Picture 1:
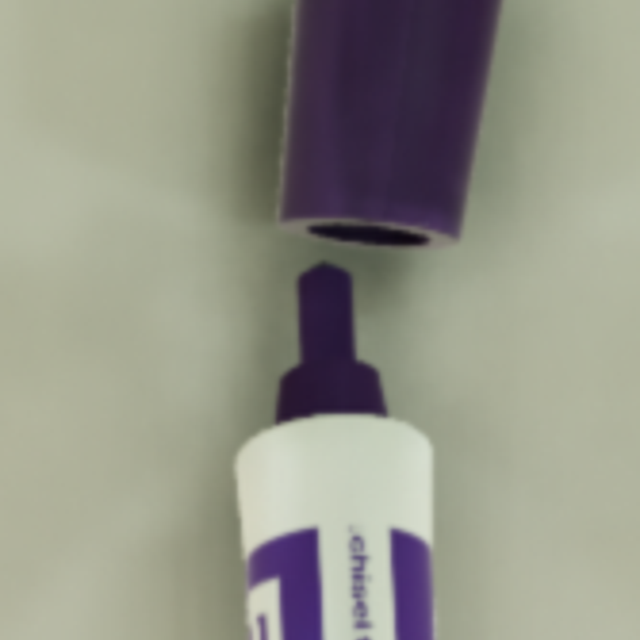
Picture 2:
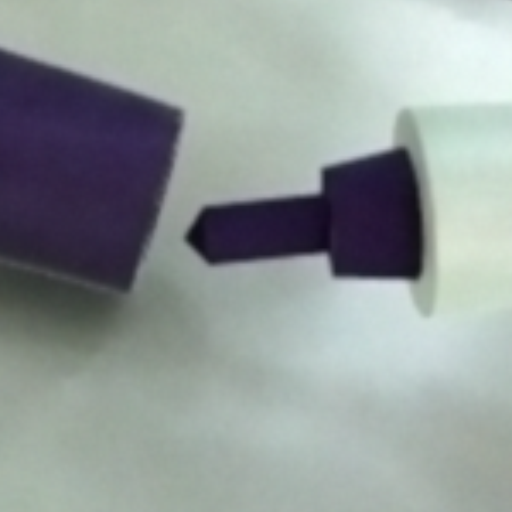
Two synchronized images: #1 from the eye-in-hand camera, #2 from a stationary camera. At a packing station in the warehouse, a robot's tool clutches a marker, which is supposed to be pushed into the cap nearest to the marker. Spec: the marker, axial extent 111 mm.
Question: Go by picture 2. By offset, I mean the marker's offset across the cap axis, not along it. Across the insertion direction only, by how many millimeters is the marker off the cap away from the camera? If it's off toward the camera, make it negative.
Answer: -3.0 mm
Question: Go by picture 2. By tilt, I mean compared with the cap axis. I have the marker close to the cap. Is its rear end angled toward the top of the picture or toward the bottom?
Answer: Top
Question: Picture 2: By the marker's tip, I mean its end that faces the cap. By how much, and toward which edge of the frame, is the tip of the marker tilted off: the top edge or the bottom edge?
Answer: 23.5° toward the bottom edge
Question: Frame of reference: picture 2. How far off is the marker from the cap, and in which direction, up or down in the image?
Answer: 2.2 mm down
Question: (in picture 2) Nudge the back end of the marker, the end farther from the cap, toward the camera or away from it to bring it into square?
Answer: Away from it
